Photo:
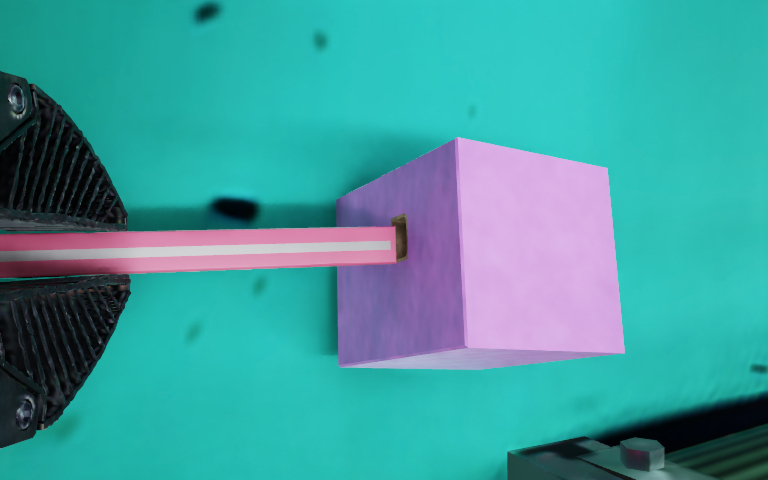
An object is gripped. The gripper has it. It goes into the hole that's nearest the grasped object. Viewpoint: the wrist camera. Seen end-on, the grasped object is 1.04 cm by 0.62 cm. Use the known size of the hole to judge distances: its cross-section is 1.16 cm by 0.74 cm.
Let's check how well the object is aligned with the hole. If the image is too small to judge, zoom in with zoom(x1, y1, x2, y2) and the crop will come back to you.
zoom(290, 140, 490, 340)
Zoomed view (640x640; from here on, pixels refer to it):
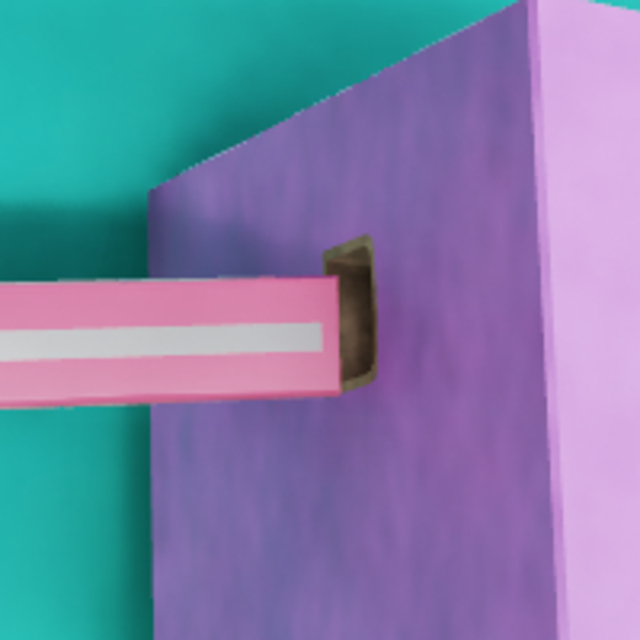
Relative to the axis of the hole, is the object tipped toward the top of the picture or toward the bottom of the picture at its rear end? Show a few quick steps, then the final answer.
Leading end at (329, 336)
20 mm back along its center line: (108, 342)
If it were straight, that would be at (125, 313)
The difference has a component of 31.7 px toward the bottom of the picture
At about 12.01 px/mm, that's 31.7 / 12.01 = 2.6 mm
Its rear end leans asin(2.6 / 20) = 7° that way, so its leading end points toward the top of the picture
So: down
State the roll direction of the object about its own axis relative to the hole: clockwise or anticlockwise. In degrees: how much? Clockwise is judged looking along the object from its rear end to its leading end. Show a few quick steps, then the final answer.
Across its leading end, its midline runs from (327, 276) to (331, 396)
Matched to the hole, that would run from (323, 277) to (335, 395)
So it's rolled about 11° clockwise
So: clockwise, 11°
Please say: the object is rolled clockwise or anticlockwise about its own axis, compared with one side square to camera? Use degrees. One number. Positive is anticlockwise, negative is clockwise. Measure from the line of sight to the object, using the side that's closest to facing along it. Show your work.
Across its leading end, its midline runs from (327, 276) to (331, 396)
Square to the camera, that would run from (327, 276) to (331, 396)
So it's rolled about 0°
So: 0
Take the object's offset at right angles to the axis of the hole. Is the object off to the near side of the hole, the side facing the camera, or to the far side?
near
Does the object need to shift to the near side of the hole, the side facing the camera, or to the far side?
far
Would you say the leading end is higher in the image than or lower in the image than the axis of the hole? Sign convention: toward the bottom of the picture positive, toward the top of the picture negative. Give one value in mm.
+2.1
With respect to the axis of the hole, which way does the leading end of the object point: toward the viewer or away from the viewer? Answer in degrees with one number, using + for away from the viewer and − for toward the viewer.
-10
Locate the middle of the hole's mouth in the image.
(350, 315)
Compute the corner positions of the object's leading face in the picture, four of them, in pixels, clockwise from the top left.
(315, 277), (340, 275), (344, 396), (318, 395)
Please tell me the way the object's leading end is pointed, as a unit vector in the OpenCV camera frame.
[0.93, -0.03, 0.36]
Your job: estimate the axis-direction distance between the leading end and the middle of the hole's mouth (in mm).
4.9 mm
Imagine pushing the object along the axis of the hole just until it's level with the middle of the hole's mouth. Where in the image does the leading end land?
(376, 341)
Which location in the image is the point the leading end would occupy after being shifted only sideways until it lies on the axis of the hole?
(303, 309)
